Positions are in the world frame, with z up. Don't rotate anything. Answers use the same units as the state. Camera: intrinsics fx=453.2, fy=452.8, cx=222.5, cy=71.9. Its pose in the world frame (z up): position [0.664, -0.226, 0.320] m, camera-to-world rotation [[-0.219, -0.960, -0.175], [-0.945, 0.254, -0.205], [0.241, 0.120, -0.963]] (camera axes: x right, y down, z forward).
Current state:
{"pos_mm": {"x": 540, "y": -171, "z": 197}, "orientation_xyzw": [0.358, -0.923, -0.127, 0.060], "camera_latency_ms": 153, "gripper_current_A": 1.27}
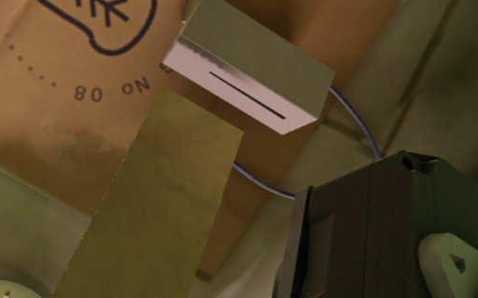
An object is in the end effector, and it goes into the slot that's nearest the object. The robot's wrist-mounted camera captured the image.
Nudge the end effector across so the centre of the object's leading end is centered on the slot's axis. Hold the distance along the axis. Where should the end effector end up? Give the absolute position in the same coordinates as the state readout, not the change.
{"x": 523, "y": -182, "z": 191}
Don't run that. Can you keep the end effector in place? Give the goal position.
{"x": 540, "y": -171, "z": 197}
